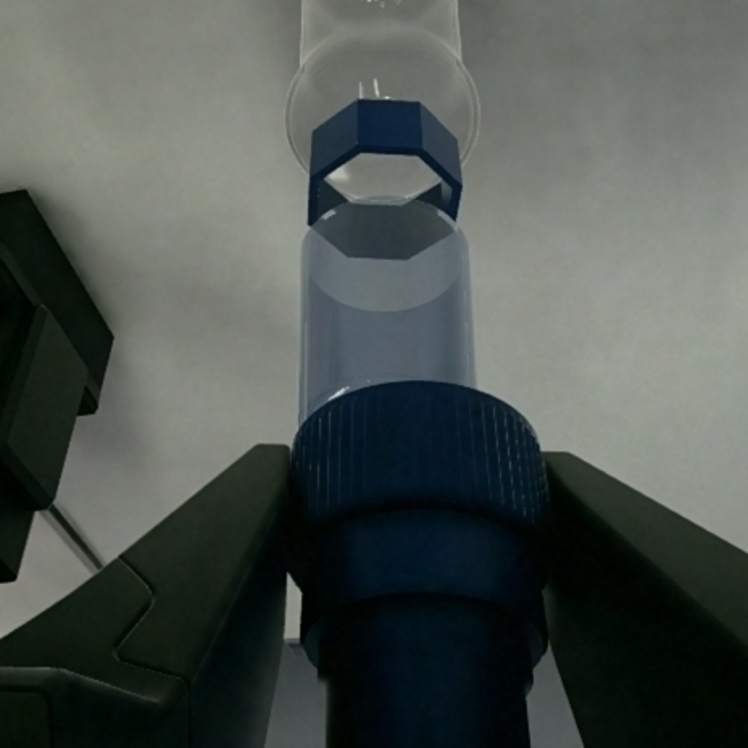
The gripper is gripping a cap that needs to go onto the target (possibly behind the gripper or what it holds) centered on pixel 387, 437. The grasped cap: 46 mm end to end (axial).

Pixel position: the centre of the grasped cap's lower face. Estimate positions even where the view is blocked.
(414, 457)

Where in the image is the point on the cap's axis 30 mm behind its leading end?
(426, 739)

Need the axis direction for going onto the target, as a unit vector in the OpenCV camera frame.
[0.04, -0.69, 0.73]

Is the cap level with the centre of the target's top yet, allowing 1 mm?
Yes

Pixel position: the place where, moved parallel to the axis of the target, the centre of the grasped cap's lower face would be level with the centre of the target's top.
(414, 450)

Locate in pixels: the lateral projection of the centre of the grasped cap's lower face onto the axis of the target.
(388, 444)

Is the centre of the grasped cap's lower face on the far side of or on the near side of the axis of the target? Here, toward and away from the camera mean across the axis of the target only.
Far side

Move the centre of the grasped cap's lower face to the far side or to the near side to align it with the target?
Near side

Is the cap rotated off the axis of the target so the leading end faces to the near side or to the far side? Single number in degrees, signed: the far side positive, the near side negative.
1.3

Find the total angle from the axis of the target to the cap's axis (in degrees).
1.3°
